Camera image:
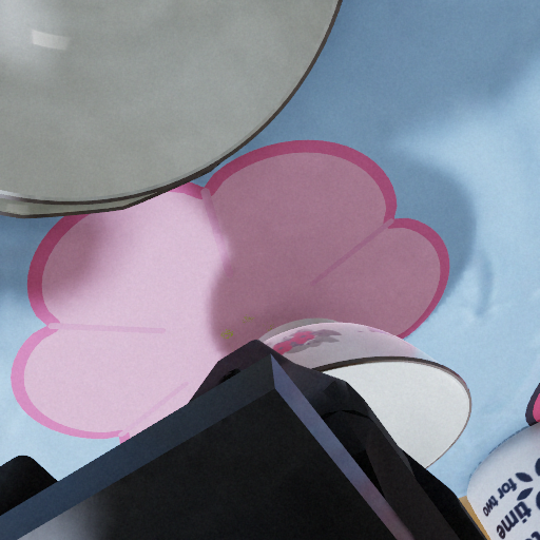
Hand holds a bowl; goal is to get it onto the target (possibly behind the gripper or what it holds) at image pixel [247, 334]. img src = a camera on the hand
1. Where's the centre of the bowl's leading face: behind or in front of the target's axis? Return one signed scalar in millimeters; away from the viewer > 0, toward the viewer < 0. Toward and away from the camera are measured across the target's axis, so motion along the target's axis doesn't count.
4.6
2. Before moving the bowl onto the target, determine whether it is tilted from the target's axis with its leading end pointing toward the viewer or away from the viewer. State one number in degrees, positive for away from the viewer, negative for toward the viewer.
-3
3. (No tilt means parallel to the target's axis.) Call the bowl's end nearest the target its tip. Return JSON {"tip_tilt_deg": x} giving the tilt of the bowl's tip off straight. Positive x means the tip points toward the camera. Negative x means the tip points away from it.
{"tip_tilt_deg": 3}
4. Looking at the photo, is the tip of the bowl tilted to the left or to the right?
To the right.
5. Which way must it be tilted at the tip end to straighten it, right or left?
left
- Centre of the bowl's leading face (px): [299, 356]
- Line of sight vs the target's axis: 49°
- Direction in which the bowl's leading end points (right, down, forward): [-0.22, -0.69, 0.69]
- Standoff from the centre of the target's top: 14.7 mm
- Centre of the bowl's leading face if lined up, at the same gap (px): [259, 365]
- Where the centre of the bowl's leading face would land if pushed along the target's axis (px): [285, 327]
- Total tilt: 6°
